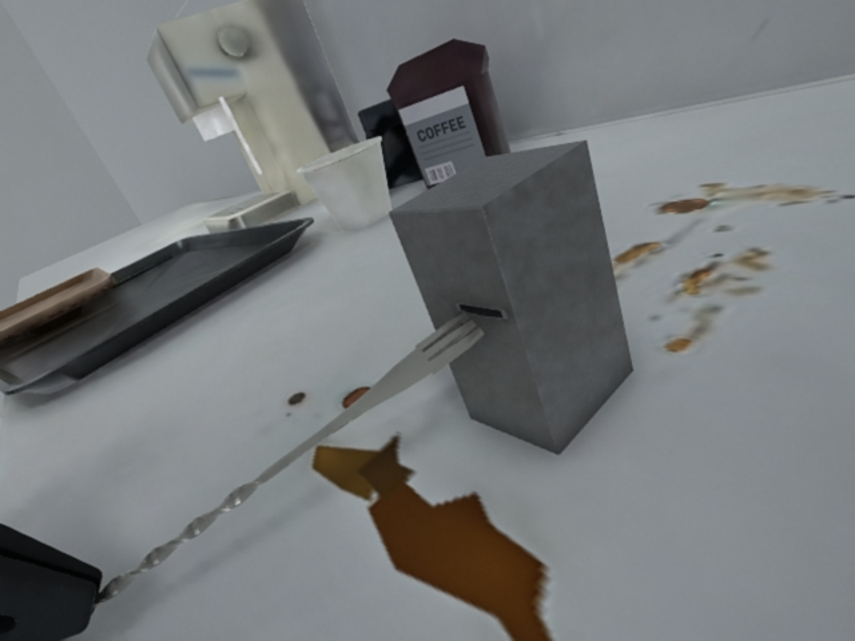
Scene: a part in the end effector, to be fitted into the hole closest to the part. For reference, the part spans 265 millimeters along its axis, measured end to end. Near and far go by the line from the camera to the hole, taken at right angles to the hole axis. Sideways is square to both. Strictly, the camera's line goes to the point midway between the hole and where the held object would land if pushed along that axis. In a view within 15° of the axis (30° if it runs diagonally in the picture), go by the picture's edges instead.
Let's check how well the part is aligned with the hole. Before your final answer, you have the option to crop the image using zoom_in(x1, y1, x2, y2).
zoom_in(280, 180, 590, 490)
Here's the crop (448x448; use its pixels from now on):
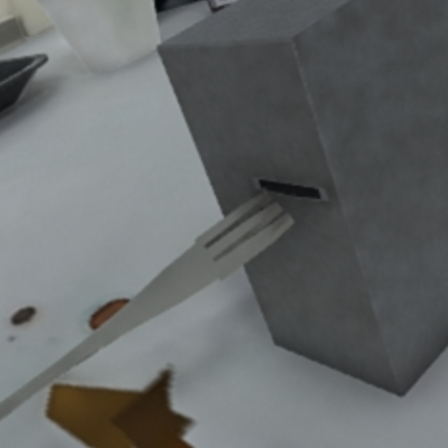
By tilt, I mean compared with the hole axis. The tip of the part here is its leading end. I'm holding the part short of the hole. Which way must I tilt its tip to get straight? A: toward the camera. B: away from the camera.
B
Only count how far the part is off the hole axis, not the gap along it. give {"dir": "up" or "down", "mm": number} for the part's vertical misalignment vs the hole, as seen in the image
{"dir": "down", "mm": 1}
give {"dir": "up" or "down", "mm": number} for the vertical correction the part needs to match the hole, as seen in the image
{"dir": "up", "mm": 1}
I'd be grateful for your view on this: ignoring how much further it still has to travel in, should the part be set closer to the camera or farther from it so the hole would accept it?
farther
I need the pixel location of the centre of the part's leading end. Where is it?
x=279, y=205
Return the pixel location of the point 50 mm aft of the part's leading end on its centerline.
x=62, y=362
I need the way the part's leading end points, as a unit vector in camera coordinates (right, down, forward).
[0.81, -0.58, 0.02]
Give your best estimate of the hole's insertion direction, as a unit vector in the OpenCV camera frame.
[0.70, -0.52, 0.48]
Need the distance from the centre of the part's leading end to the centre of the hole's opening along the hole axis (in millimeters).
5 mm
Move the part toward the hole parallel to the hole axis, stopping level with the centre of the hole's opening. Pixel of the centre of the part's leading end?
x=296, y=192
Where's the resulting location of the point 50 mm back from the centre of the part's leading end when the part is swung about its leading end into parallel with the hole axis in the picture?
x=67, y=376
